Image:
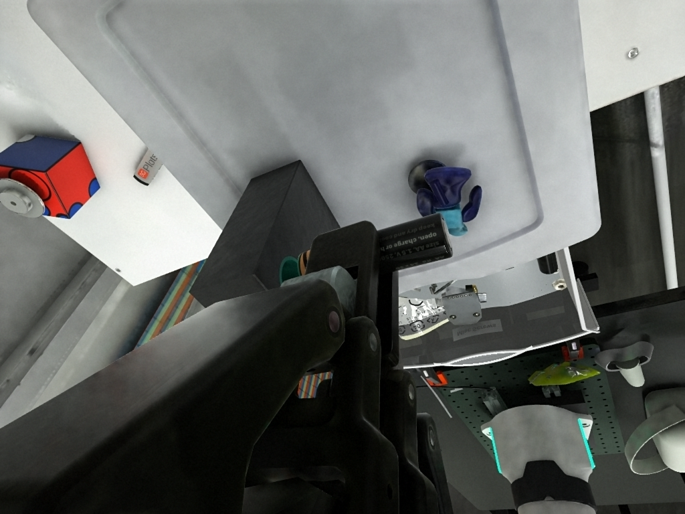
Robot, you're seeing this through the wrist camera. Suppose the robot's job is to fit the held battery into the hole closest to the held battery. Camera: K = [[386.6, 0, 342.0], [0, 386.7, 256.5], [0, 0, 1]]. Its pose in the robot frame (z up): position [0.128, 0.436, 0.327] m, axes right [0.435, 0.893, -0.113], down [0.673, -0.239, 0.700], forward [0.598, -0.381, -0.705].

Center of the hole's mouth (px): (294, 282)
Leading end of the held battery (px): (303, 272)
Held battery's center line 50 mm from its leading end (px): (445, 234)
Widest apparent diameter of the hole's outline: 46 px
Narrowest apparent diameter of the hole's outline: 23 px
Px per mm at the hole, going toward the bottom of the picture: 2.6
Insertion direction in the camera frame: [-0.89, 0.24, 0.38]
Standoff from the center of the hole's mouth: 9.2 mm
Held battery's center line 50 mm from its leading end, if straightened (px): (445, 235)
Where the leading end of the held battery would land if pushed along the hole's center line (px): (281, 278)
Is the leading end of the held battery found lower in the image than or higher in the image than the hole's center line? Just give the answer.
Higher
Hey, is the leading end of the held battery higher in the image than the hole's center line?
Yes
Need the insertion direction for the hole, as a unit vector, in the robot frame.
[0.00, -1.00, 0.00]
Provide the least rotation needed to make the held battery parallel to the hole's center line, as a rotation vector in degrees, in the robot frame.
[1, 0, 0]
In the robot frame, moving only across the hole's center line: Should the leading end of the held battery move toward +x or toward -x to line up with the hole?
+x
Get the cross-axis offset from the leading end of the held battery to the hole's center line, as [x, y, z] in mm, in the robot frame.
[7.4, 0.0, -4.6]
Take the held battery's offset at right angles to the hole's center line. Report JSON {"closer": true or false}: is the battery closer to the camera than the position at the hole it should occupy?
{"closer": true}
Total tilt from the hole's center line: 1°
